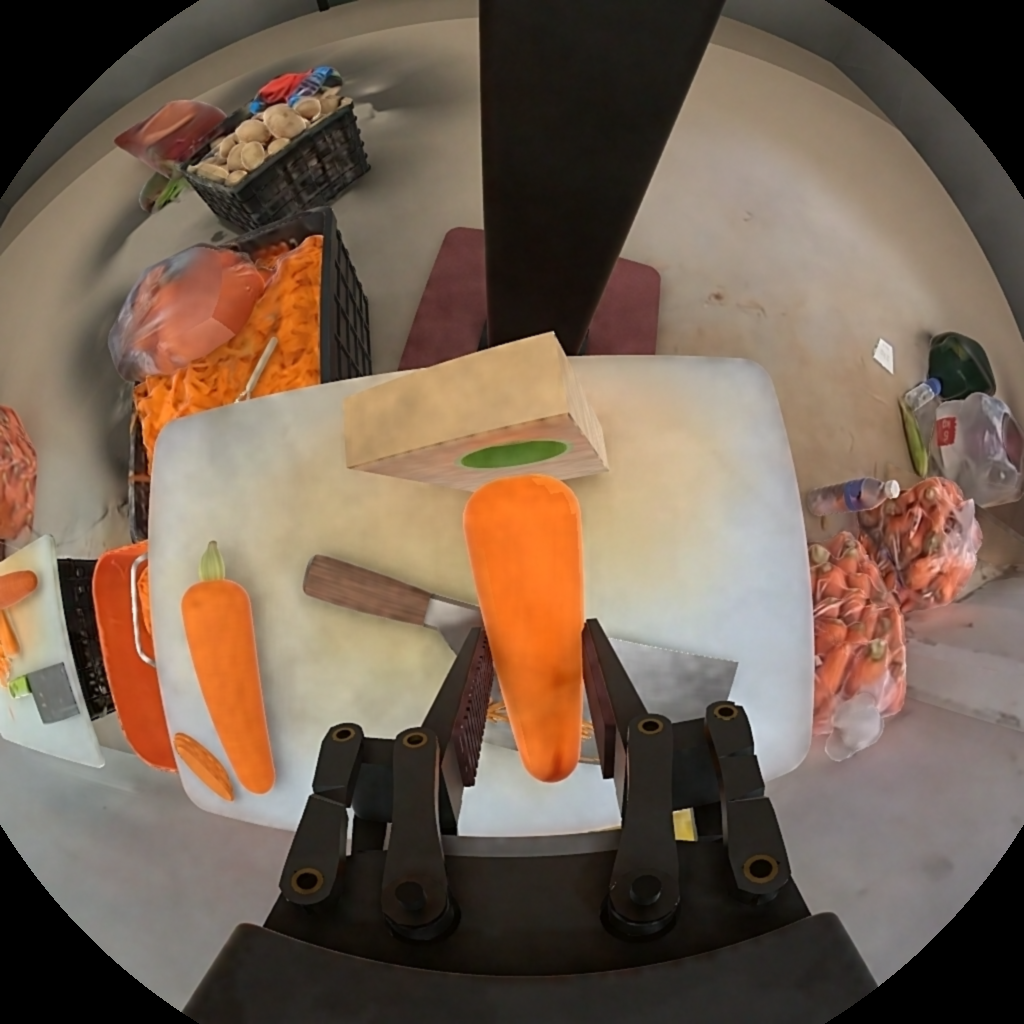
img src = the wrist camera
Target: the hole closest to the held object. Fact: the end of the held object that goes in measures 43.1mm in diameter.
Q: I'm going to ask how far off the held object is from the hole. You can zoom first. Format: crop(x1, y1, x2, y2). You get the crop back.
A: crop(210, 290, 720, 800)
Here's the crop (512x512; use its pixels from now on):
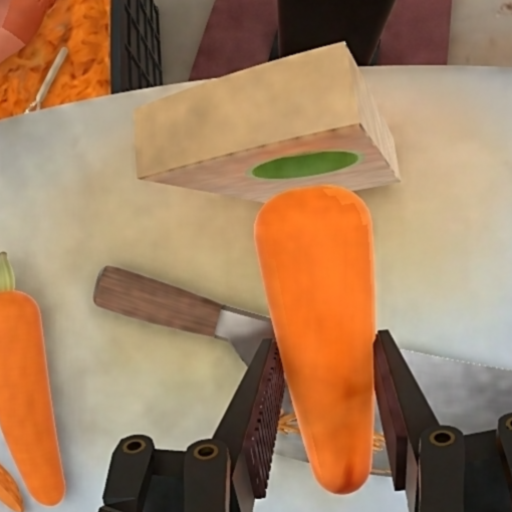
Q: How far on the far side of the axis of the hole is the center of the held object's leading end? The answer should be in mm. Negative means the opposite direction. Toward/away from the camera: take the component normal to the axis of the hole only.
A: -8.7
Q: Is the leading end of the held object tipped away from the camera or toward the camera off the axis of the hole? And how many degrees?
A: 8 degrees toward
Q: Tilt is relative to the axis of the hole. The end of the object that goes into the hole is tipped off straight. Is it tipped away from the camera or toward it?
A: toward
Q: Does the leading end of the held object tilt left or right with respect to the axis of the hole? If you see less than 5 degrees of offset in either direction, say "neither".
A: neither
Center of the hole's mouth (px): (305, 166)
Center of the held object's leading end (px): (307, 187)
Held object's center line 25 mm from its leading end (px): (315, 250)
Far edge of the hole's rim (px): (306, 176)
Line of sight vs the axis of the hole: 78 degrees
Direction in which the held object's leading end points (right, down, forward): [-0.13, -0.99, -0.07]
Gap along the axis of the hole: 10.1 mm
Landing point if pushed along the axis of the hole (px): (304, 161)
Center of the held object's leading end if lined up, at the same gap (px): (308, 190)
